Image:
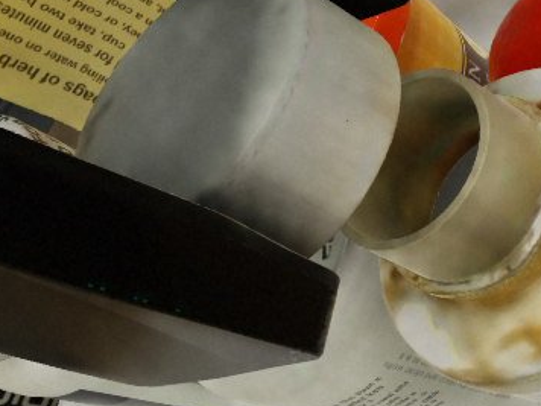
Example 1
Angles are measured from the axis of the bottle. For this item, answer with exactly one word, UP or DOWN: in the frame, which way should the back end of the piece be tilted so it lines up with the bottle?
DOWN
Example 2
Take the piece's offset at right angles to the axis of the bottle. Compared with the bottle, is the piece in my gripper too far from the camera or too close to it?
It's too close to the camera.
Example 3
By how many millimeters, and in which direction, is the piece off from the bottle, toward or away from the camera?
3 mm toward the camera
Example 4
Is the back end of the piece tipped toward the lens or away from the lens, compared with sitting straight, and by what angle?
Away from the lens, 5°
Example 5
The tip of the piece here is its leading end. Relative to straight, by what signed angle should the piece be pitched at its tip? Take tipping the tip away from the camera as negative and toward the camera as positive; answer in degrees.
-5°
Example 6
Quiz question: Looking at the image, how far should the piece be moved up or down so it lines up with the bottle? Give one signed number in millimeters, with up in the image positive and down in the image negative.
+5 mm
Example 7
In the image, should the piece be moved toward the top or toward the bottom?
Top
